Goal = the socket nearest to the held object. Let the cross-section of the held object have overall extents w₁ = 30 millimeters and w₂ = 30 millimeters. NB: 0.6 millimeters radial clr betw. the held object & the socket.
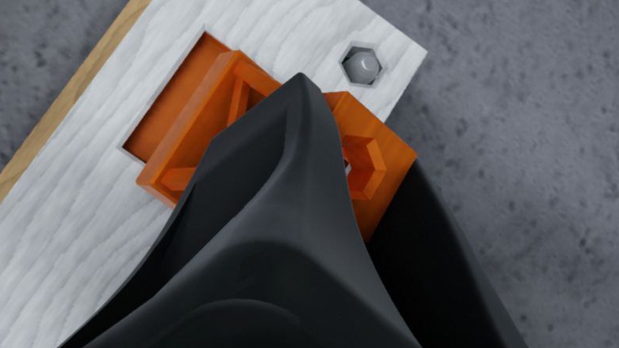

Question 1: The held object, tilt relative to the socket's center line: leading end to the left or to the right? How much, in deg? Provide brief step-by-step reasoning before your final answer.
Leading end at [236, 161]
30 mm back along its center line: [319, 165]
If it were straight, that would be at [272, 134]
The difference has a component of 49.6 px to the right
At about 5.99 px/mm, that's 49.6 / 5.99 = 8.3 mm
Its rear end leans asin(8.3 / 30) = 16° that way, so its leading end points to the left
Answer: Left, 16°
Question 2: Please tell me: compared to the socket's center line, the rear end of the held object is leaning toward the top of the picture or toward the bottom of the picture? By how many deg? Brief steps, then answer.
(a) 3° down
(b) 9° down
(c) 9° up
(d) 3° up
Leading end at [236, 161]
30 mm back along its center line: [319, 165]
If it were straight, that would be at [272, 134]
The difference has a component of 27.9 px toward the bottom of the picture
At about 6.11 px/mm, that's 27.9 / 6.11 = 4.6 mm
Its rear end leans asin(4.6 / 30) = 9° that way, so its leading end points toward the top of the picture
Answer: b
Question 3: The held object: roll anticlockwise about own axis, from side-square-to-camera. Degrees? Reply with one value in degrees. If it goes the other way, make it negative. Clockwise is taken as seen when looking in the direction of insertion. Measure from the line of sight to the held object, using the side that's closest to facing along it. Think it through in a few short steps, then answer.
Across its leading end, its midline runs from [194, 226] to [275, 98]
Square to the camera, that would run from [231, 238] to [240, 83]
So it's rolled about 32° clockwise
Answer: -32
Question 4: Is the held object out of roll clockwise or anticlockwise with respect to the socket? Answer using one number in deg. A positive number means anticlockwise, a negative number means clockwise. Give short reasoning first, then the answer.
Across its leading end, its midline runs from [194, 226] to [275, 98]
Matched to the socket, that would run from [193, 225] to [276, 99]
So it's rolled about 1° anticlockwise
Answer: 1
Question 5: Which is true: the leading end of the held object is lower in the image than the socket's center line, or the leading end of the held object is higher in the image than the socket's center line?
Lower
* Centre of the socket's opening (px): [226, 129]
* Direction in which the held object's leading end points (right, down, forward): [-0.51, -0.03, 0.86]
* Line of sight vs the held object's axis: 27°
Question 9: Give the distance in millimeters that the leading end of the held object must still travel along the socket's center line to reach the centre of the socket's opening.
Hard to tell when looking along the axis: about 0 to 17 mm. A look from the side would settle it.
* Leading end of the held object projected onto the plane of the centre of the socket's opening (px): [223, 170]
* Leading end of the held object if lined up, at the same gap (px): [239, 115]
